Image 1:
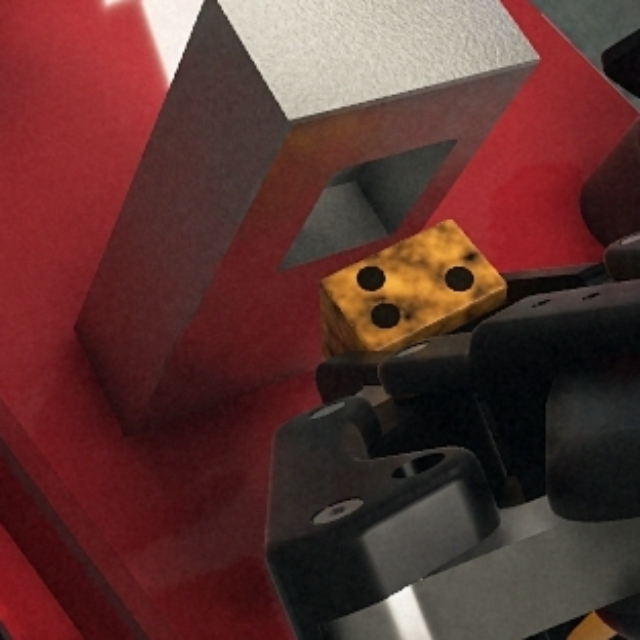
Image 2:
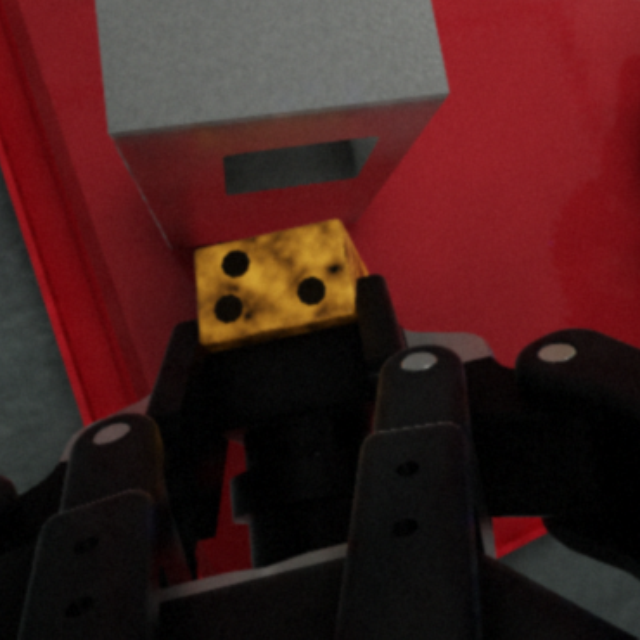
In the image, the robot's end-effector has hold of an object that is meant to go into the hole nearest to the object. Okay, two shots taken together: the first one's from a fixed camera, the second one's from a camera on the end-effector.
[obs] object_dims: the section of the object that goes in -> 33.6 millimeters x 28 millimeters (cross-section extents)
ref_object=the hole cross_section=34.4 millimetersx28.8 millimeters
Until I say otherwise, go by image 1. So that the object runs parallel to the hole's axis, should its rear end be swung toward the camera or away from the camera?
away
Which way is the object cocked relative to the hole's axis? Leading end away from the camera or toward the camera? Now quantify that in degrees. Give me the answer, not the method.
13° away
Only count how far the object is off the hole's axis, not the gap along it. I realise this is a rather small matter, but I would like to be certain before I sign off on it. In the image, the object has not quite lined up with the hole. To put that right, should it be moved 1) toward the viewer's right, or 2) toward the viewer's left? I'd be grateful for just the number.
1
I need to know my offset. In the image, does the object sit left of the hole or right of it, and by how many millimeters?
Left of it, 6 mm
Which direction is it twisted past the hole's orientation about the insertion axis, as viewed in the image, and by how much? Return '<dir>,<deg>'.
counterclockwise,15
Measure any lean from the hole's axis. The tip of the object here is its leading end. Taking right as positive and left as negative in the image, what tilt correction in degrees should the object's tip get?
6°
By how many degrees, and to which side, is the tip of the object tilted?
6° to the left
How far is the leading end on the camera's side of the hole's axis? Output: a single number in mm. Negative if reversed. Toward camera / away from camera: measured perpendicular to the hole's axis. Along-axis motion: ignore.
-2
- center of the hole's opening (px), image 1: (366, 205)
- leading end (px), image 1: (384, 301)
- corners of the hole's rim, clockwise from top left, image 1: (335, 170), (461, 135), (393, 235), (275, 272)
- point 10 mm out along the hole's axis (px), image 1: (392, 248)
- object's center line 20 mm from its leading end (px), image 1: (444, 380)
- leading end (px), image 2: (288, 261)
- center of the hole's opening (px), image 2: (297, 167)
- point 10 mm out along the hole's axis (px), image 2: (305, 216)
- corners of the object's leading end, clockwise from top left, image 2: (191, 248), (340, 215), (369, 272), (244, 299)
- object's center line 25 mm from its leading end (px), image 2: (303, 386)
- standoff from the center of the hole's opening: 17 mm
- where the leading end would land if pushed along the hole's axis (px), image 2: (275, 176)
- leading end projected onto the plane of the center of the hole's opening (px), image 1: (339, 226)
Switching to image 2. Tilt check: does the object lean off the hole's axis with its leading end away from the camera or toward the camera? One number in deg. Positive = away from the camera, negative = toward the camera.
14
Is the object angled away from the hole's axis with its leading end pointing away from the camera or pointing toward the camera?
away
